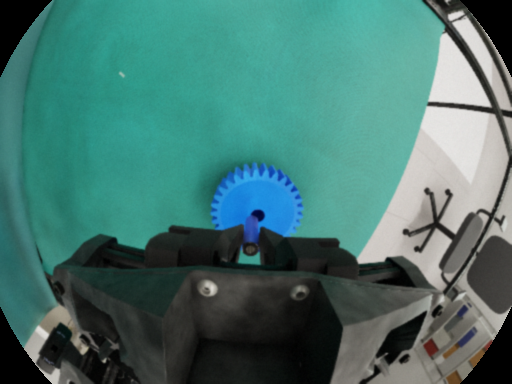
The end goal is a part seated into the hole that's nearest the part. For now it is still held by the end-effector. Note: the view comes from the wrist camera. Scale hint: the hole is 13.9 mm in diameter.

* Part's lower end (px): (251, 221)
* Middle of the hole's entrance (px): (257, 215)
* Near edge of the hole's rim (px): (257, 209)
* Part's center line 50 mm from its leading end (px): (250, 247)
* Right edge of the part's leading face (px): (258, 220)
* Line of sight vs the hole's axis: 28.5°
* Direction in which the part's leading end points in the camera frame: [0.00, -0.23, 0.97]
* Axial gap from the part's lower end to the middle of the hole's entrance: 15 mm
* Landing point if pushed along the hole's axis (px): (251, 214)
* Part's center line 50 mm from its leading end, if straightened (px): (254, 254)
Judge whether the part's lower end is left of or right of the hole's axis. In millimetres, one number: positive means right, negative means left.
-6
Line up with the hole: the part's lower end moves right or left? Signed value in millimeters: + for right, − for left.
6
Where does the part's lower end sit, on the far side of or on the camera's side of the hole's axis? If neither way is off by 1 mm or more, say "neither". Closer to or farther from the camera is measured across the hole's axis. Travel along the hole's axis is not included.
Camera's side
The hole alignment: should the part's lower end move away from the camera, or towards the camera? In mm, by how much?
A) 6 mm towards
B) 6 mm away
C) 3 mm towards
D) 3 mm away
D
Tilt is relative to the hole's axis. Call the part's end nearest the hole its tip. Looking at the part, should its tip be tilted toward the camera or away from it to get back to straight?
toward
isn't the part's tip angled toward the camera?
no
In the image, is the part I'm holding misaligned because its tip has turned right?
Yes
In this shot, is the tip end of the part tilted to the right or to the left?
It's tilted to the right.
